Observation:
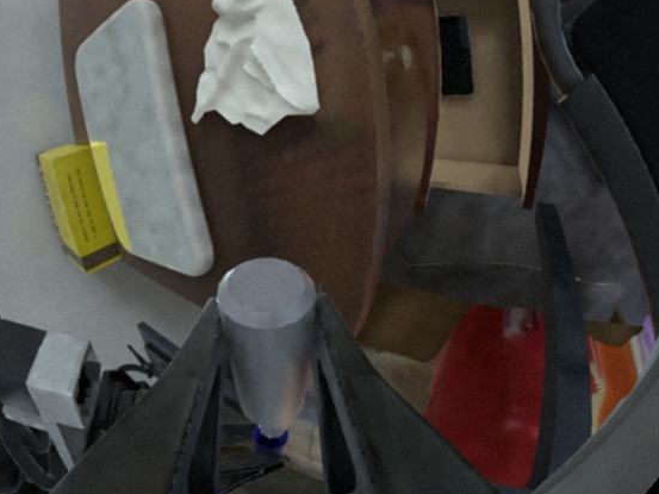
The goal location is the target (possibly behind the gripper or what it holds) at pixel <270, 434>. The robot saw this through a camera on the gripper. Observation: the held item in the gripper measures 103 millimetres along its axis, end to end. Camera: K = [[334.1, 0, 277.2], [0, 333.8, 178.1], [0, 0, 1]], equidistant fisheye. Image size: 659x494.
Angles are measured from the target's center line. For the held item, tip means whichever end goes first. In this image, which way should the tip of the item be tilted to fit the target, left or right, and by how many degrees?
Left, 5 degrees
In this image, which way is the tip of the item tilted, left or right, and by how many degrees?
Right, 5 degrees
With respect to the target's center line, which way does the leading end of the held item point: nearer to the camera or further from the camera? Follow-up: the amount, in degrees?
5 degrees further
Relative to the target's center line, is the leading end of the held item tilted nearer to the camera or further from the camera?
Further
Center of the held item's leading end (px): (272, 426)
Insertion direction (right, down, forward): [-0.09, 0.92, 0.38]
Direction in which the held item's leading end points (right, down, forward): [0.01, 0.89, 0.45]
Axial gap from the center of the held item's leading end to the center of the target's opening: 10.2 mm
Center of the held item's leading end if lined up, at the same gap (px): (272, 426)
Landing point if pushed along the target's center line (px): (271, 433)
